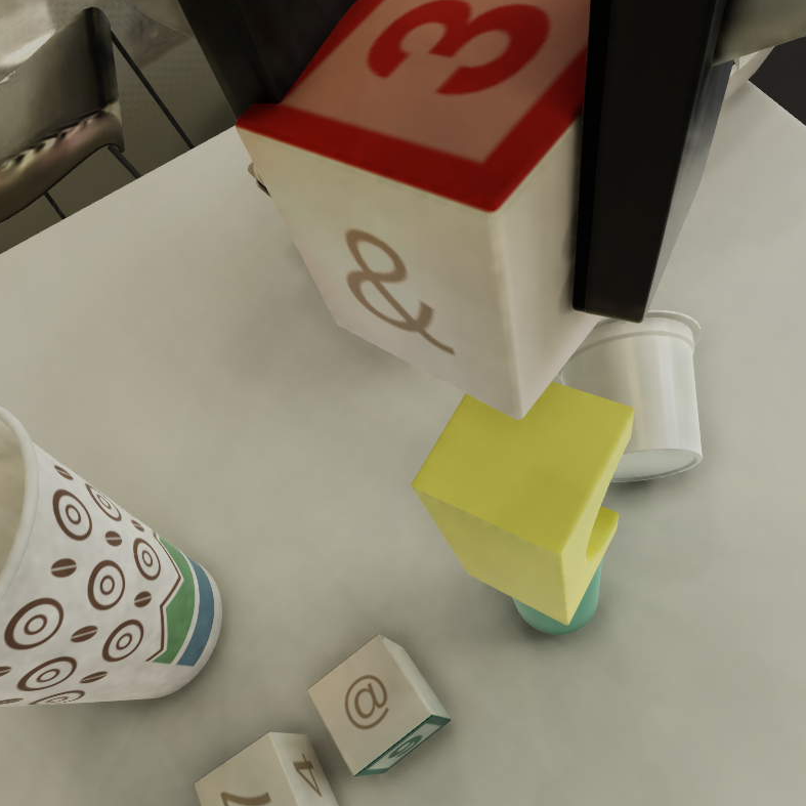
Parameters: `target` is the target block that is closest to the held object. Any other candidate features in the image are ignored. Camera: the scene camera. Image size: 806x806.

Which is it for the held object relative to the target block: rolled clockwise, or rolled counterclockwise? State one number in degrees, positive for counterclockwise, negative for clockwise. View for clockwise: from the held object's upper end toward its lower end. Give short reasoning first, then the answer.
Across its lower end, its midline runs from (402, 250) to (594, 329)
Matched to the target block, that would run from (394, 260) to (603, 316)
So it's rolled about 8° clockwise
Answer: -8
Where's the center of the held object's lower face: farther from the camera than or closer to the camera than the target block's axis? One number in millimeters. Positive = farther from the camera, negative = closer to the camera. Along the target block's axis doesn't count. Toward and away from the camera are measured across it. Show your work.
Lower end at (489, 286), target block at (518, 448)
Gap along the axis ≈ 33.0 mm
Pushed straight on, it lands at (514, 412)
Its miss has a component of 35.9 px farther from the camera
Scale that way ≈ 4.97 px/mm
Offset = 35.9 / 4.97 = 7.2 mm
Answer: 7.2
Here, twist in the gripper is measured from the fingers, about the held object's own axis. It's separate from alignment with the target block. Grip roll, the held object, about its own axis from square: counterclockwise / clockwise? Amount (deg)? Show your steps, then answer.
Across its lower end, its midline runs from (402, 250) to (594, 329)
Square in the fingers, that would run from (390, 267) to (607, 308)
So it's rolled about 13° clockwise
Answer: clockwise, 13°
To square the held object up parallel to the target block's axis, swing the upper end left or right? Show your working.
Lower end at (489, 286)
30 mm back along its center line: (452, 43)
If it were straight, that would be at (442, 48)
The difference has a component of 11.3 px right
At about 12.17 px/mm, that's 11.3 / 12.17 = 0.9 mm
Its upper end leans asin(0.9 / 30) = 2° that way, so its lower end points left
Answer: left
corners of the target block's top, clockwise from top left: (484, 358), (637, 408), (560, 556), (407, 485)
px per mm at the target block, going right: 5.9
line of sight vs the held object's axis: 43°
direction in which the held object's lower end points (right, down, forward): [0.28, 0.42, 0.86]
